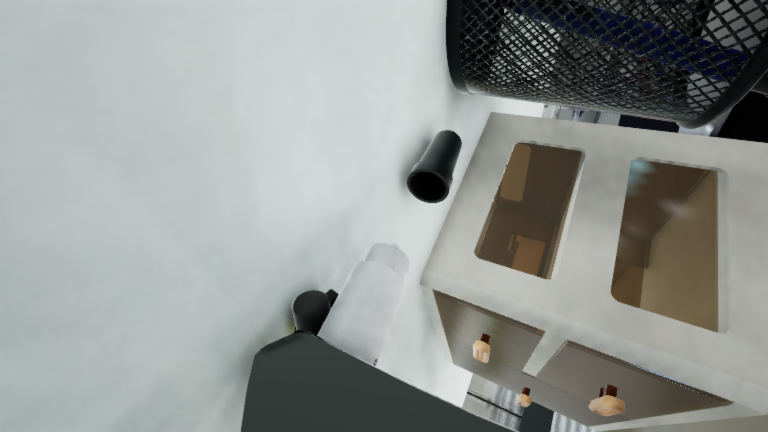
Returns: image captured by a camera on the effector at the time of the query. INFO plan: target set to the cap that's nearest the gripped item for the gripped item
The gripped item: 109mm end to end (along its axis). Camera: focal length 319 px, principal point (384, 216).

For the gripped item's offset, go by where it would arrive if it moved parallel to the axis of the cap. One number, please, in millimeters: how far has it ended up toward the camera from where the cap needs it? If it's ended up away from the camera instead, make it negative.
+4.4 mm

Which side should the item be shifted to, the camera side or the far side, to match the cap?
The far side, 4.4 mm.

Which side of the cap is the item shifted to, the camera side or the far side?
The camera side, 4.4 mm.

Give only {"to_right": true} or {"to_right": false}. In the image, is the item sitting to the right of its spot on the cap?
{"to_right": false}

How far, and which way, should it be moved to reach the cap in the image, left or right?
1.7 mm right

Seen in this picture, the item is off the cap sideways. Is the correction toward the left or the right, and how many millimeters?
Toward the right, 1.7 mm
